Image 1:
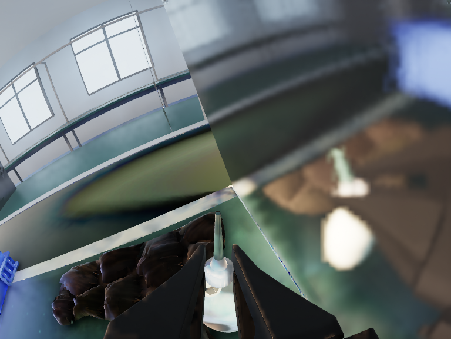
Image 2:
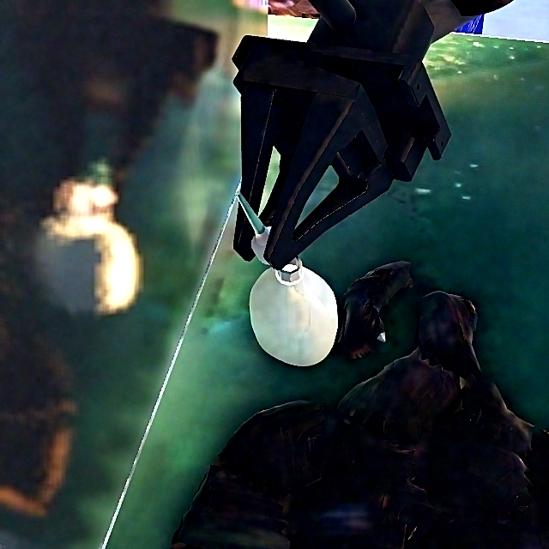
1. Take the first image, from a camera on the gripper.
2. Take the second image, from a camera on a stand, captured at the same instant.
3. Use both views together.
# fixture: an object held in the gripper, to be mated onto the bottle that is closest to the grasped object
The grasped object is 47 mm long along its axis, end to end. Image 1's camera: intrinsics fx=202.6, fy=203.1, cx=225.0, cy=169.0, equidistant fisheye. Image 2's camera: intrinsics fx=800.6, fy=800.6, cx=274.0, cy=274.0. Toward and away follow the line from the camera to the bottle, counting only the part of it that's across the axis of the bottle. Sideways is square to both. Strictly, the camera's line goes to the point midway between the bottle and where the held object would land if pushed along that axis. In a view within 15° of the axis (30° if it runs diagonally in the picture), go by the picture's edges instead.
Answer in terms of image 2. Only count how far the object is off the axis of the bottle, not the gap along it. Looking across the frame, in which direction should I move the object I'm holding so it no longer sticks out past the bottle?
To the right.

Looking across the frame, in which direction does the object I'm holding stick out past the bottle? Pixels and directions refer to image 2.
To the left.

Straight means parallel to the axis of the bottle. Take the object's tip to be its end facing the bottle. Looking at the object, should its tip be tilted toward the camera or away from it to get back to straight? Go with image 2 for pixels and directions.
away

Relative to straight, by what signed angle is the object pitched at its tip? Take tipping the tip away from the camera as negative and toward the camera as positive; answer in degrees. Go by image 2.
+2°

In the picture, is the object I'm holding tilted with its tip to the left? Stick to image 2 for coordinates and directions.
No

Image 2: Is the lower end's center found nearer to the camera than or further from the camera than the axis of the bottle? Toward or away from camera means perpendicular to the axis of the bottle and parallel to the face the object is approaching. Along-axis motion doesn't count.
Further

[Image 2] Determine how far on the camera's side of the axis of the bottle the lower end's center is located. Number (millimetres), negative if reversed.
-5.1
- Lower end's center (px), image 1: [219, 276]
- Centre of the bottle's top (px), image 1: [206, 281]
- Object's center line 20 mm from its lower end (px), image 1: [218, 254]
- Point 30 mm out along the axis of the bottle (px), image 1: [188, 256]
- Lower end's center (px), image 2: [273, 251]
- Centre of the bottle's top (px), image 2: [289, 263]
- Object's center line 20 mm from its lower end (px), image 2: [259, 227]
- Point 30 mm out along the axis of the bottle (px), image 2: [286, 227]
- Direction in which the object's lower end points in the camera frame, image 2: [0.34, 0.52, 0.78]
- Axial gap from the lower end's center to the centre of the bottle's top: 4.4 mm
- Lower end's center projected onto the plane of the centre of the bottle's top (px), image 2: [274, 256]
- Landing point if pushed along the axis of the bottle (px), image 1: [221, 279]

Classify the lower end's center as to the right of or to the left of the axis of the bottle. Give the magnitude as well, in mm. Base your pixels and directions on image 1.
7.6 mm right

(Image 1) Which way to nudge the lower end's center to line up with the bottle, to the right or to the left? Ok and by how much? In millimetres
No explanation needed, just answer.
7.6 mm left
